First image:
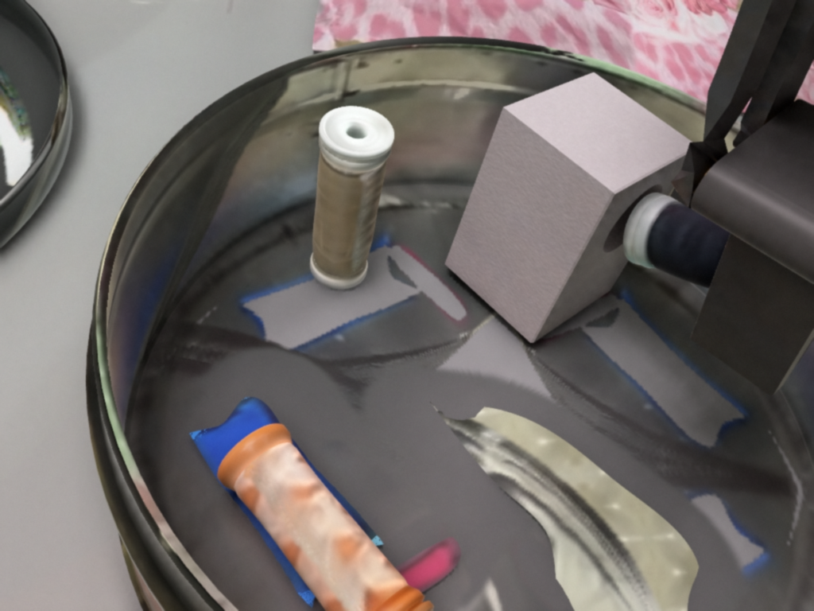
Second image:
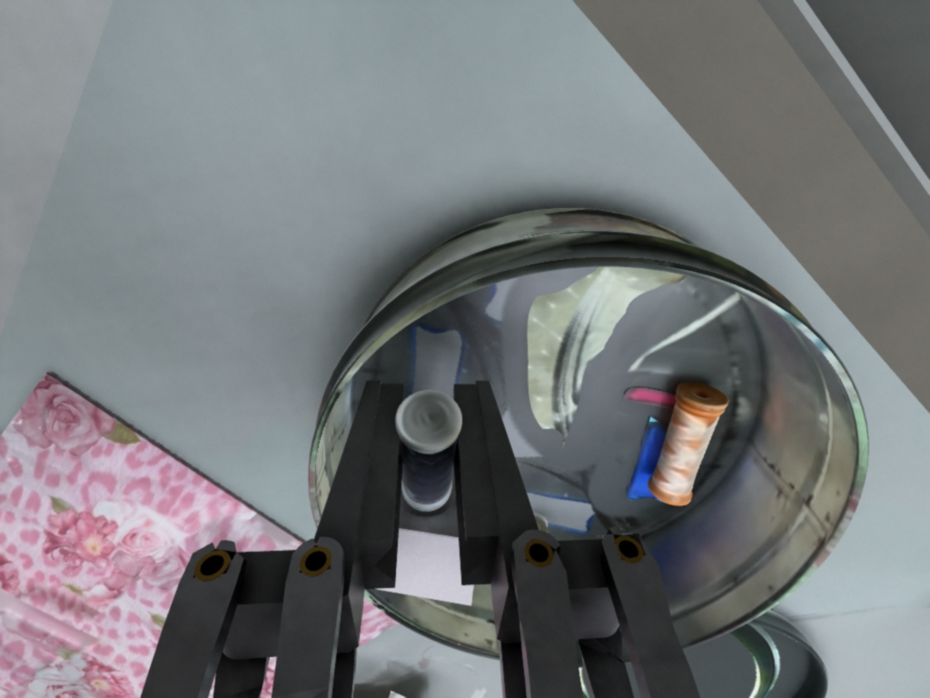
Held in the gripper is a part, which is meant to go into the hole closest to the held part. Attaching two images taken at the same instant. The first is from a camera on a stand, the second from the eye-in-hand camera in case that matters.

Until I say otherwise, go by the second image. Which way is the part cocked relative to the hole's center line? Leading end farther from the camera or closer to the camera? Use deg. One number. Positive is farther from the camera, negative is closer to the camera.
26
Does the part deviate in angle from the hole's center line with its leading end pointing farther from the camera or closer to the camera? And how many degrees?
26° farther
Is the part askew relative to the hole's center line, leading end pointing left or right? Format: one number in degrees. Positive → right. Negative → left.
0
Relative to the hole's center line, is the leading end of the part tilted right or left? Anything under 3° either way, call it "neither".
neither
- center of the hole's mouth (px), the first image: [632, 219]
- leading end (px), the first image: [644, 227]
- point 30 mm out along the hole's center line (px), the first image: [721, 288]
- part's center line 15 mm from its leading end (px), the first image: [692, 243]
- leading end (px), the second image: [427, 486]
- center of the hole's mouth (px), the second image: [427, 493]
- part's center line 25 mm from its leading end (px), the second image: [427, 462]
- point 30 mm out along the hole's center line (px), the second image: [427, 434]
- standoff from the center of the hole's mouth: 0.4 cm
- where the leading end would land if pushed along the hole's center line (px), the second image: [426, 493]
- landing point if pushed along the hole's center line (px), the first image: [633, 218]
